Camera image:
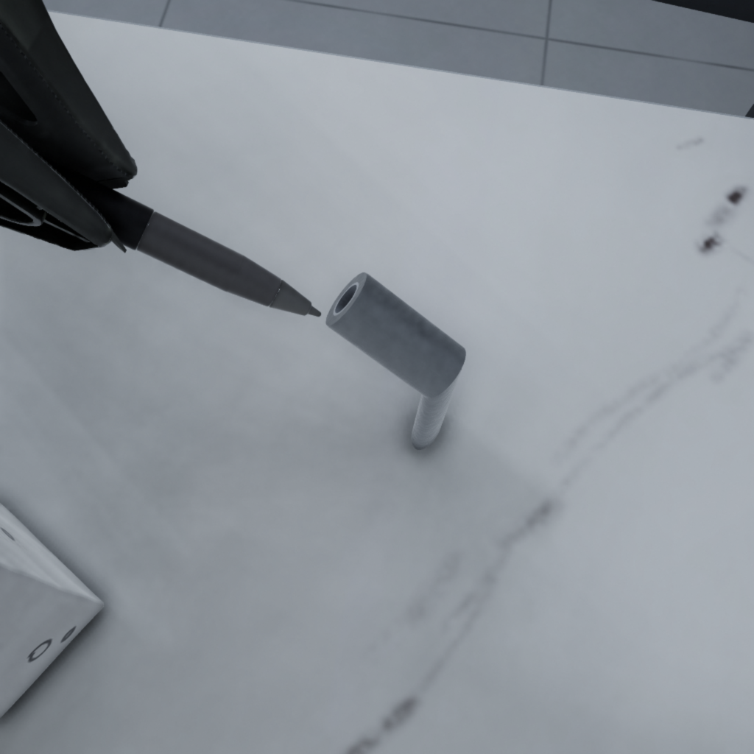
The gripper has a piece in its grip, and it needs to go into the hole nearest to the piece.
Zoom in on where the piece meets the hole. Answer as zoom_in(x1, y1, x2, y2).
zoom_in(170, 170, 400, 400)
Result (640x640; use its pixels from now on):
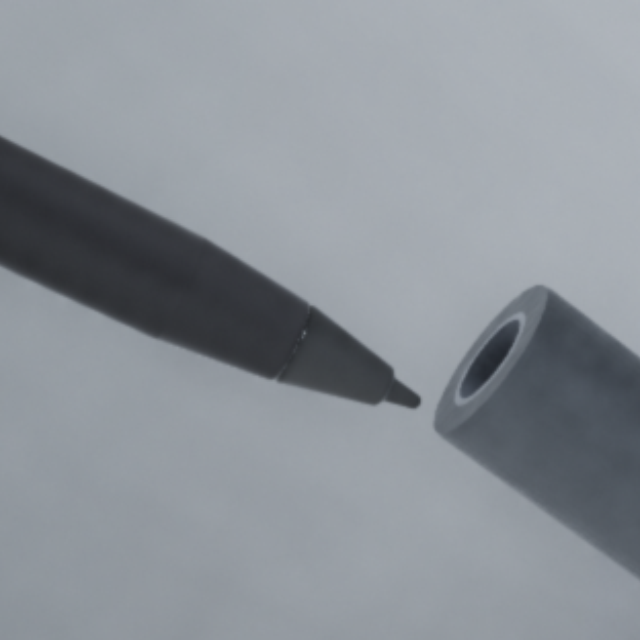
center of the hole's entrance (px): (489, 358)
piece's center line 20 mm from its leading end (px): (202, 299)
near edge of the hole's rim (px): (500, 365)
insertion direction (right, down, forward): [0.77, 0.55, 0.34]
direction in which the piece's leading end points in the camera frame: [0.86, 0.40, 0.31]
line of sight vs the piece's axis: 78°
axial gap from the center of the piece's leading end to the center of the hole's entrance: 3 mm
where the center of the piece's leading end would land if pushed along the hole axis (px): (446, 423)
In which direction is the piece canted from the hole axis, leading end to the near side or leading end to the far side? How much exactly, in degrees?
near side, 1°
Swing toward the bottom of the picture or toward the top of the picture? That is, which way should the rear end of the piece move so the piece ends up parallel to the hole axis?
up
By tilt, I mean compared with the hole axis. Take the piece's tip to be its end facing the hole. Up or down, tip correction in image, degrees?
Down 10°
